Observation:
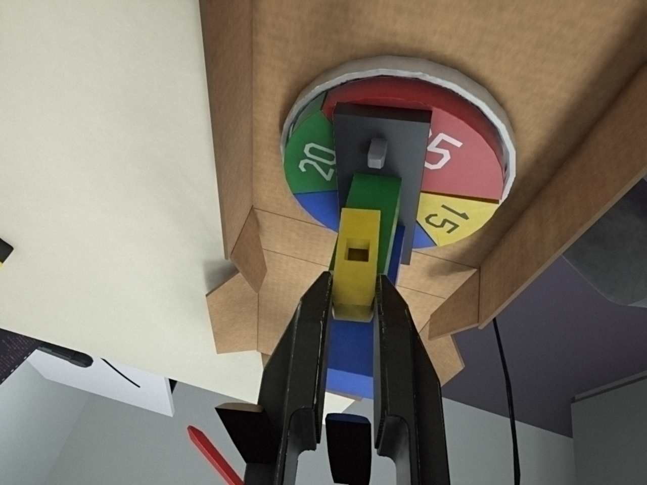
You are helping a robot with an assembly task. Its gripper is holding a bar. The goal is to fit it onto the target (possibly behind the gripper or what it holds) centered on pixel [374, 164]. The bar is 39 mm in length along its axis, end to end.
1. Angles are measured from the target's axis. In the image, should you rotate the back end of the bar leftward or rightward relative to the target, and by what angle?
Leftward, 6.4°

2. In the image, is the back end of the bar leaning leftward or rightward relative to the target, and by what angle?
Rightward, 6.4°

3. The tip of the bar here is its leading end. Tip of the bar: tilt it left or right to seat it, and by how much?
Right by 6.4°
